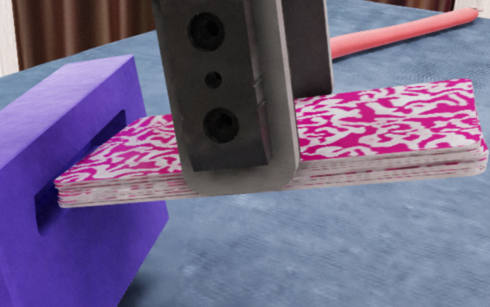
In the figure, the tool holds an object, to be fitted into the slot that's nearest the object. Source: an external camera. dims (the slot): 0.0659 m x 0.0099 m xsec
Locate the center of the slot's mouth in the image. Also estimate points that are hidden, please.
(88, 164)

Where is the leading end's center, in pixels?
(97, 157)

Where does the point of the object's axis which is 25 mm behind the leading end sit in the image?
(192, 147)

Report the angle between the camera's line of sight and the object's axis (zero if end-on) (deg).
66

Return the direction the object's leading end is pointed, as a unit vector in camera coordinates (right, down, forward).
[-0.94, 0.05, 0.34]

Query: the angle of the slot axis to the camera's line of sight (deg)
66

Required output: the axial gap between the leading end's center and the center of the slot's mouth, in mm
3.9

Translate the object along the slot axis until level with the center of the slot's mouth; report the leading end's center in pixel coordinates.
(83, 158)

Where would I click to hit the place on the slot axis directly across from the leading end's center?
(101, 163)

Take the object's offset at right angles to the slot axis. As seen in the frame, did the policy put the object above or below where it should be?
Above

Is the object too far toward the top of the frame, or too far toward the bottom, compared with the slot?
Too far toward the top

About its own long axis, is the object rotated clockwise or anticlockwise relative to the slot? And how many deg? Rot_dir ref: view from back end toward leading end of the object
4° clockwise

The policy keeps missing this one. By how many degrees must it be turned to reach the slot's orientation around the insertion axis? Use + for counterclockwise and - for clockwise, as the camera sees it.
4°

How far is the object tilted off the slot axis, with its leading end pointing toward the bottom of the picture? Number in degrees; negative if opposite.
0

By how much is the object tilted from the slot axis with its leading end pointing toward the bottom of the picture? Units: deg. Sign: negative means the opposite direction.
0

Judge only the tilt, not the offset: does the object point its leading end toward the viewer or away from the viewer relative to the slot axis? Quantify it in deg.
1° away

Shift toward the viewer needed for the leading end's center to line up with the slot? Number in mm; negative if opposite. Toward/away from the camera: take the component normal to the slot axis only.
-2.4

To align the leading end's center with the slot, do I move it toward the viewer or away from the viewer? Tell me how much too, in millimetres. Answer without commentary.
2.4 mm away

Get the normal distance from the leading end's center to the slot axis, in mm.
2.9

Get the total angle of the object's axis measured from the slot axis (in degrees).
1
